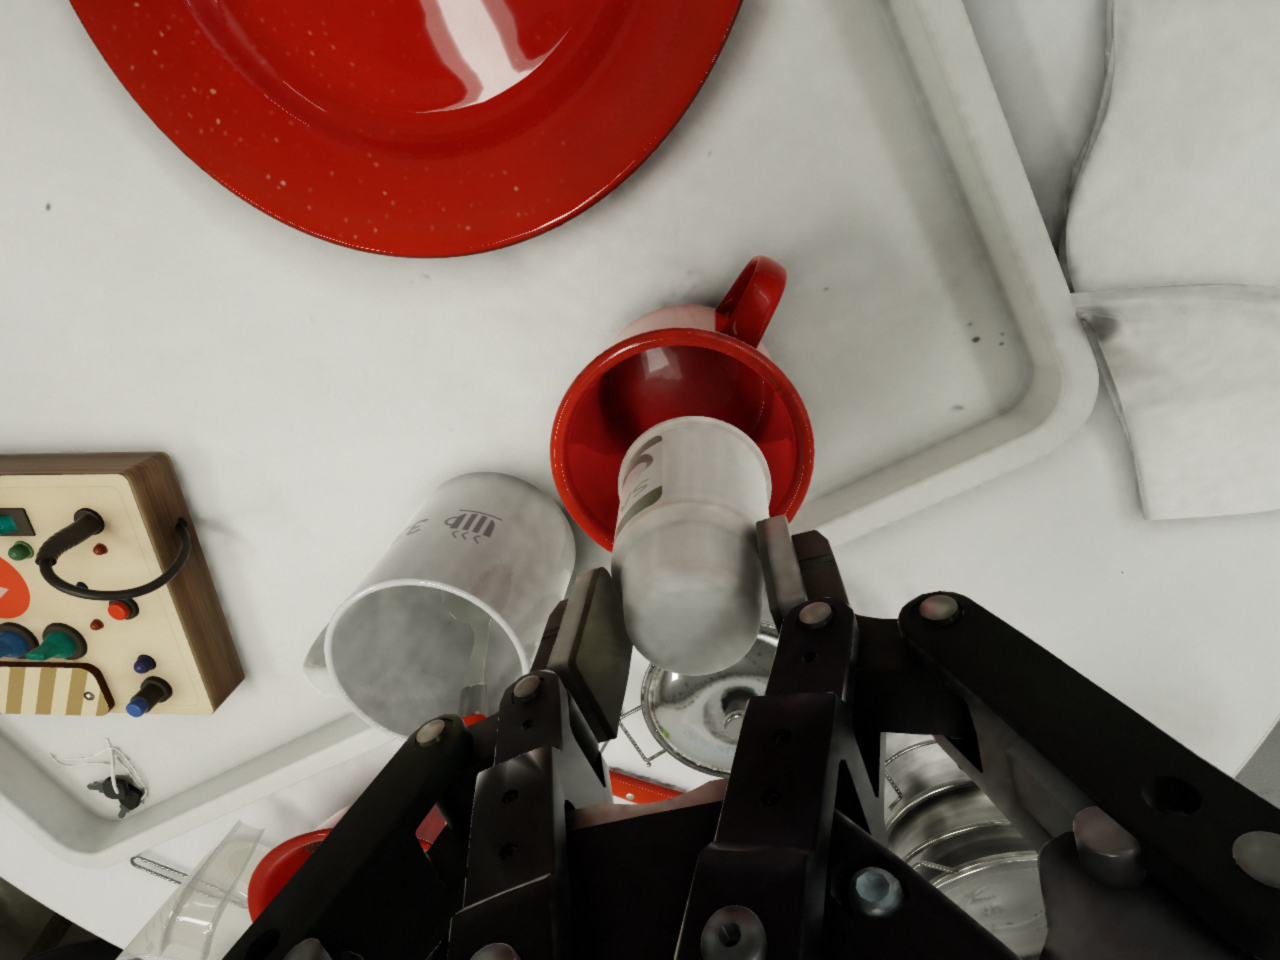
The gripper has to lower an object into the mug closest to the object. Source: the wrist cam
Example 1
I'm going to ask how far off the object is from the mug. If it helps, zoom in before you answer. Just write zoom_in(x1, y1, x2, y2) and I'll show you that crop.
zoom_in(500, 160, 990, 650)
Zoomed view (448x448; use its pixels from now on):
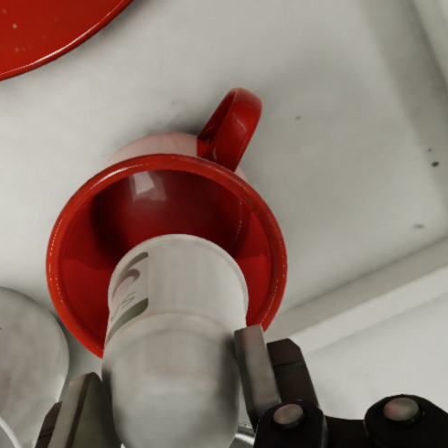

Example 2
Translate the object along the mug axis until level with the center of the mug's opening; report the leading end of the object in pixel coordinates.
[179, 262]

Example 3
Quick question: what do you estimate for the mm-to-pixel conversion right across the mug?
2.7

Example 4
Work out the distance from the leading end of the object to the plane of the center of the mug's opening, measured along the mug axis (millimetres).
32.0

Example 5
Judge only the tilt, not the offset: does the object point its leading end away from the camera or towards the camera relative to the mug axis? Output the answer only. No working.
towards

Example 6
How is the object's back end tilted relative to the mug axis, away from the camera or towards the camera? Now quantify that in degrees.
2° away

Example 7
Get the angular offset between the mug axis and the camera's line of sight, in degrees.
22

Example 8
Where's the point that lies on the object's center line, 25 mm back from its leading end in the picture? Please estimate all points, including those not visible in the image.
[176, 334]

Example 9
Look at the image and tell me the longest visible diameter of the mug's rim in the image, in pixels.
219

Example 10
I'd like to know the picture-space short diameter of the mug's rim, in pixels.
201

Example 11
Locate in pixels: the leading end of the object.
[177, 297]

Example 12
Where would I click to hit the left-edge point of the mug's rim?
[56, 269]

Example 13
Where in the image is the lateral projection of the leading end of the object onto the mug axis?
[160, 312]

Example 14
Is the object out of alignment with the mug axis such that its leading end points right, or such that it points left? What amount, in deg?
1° left

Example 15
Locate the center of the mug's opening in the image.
[164, 276]

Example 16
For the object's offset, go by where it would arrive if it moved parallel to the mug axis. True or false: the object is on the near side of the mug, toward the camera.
True

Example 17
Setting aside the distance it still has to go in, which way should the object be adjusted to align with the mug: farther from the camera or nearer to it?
Farther

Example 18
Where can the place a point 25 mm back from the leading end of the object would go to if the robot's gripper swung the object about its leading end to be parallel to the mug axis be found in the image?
[175, 332]
